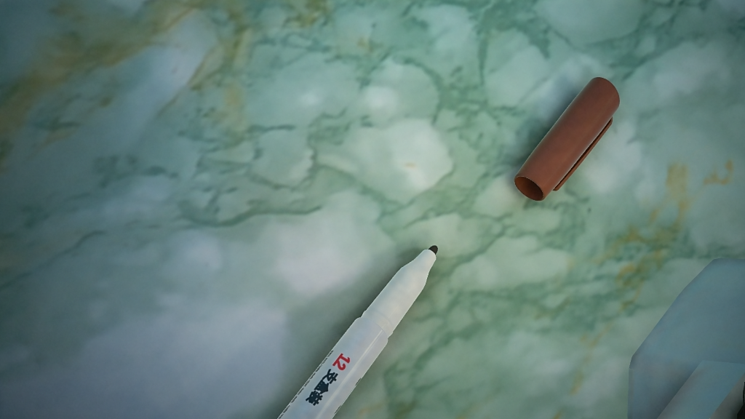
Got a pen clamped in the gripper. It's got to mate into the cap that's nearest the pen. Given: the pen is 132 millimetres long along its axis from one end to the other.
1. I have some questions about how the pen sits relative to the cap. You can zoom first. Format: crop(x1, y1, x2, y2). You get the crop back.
crop(330, 60, 620, 350)
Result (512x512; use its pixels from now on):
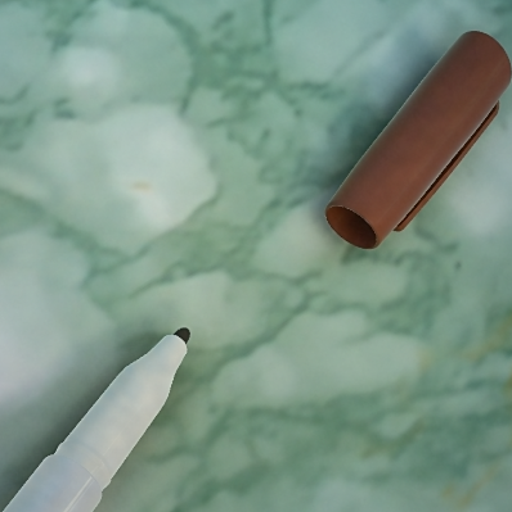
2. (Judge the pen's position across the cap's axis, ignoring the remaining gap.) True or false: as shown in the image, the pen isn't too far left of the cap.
False
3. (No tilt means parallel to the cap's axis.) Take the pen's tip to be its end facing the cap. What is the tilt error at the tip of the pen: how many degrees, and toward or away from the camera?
12.6° away from the camera
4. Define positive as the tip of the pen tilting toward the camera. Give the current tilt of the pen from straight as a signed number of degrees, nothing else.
-12.6
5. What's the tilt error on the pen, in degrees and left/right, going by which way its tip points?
2.1° left
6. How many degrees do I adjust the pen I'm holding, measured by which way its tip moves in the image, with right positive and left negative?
2.1°
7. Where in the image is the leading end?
[187, 329]
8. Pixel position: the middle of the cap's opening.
[351, 227]
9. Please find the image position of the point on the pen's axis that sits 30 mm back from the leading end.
[83, 465]
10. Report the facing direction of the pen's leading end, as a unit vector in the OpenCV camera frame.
[0.54, -0.64, 0.55]
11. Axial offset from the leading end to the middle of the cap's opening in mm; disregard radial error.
31.8 mm
